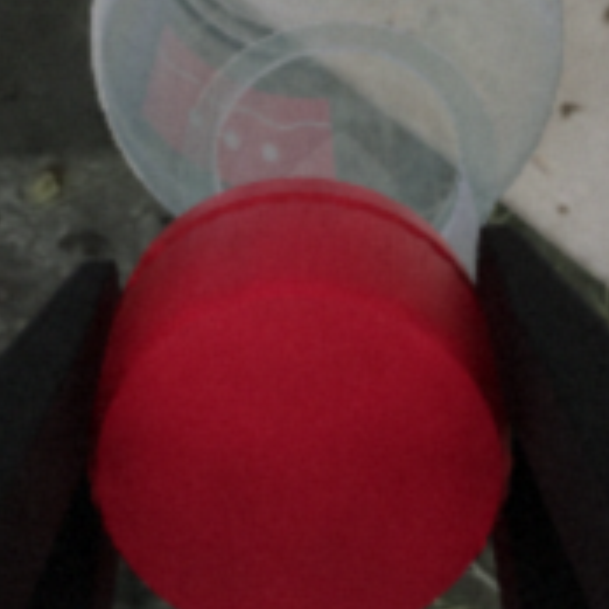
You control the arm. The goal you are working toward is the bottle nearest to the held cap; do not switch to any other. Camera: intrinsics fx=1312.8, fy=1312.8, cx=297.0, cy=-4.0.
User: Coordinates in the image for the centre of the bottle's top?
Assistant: (345, 249)

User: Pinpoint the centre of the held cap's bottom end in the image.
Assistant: (299, 347)

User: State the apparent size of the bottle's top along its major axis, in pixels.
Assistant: 272

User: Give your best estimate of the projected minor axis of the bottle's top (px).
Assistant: 241

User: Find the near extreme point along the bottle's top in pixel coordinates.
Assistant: (339, 123)

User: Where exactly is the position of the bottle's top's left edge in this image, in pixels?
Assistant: (208, 256)

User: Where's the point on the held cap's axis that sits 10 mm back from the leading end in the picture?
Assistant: (299, 415)

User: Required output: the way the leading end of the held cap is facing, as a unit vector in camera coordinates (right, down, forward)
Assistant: [0.01, -0.28, 0.96]

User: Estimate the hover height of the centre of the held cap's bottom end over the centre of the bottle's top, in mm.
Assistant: 10

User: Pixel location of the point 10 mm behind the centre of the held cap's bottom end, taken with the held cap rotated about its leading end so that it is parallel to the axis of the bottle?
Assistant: (301, 419)

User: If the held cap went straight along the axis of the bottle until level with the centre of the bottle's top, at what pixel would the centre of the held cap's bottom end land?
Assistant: (298, 285)

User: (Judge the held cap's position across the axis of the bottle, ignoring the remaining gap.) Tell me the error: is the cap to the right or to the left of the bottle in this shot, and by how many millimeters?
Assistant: To the left, 5 millimeters

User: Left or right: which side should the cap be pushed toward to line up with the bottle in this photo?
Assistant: right

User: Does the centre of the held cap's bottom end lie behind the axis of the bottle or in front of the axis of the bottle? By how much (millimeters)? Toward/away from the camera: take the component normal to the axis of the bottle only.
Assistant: 4 mm behind

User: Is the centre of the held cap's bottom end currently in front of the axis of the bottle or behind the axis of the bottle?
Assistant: Behind

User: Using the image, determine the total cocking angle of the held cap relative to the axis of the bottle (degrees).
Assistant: 2
